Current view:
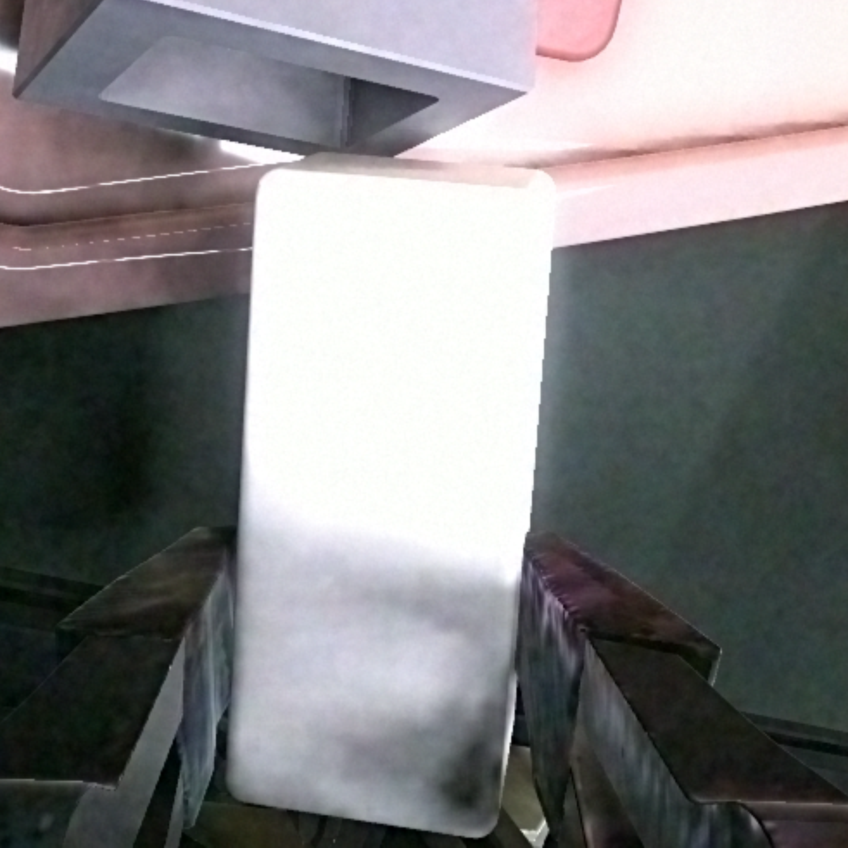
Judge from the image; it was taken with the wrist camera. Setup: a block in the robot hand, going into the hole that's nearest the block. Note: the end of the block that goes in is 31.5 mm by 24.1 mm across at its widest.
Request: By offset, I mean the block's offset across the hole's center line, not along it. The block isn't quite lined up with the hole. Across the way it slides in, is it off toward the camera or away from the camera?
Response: away
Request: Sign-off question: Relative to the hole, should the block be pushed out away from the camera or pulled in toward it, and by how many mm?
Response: In toward the camera, 2.1 mm
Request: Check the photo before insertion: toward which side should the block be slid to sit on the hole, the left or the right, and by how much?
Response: The left, 17.4 mm
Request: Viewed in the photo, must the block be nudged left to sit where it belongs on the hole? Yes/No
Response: Yes
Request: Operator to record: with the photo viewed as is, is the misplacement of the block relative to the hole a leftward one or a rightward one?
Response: Rightward
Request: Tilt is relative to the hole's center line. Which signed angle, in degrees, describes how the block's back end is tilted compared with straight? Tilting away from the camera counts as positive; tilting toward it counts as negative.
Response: +22°
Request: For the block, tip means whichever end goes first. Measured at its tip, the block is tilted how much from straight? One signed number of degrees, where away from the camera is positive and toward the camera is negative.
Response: -22°
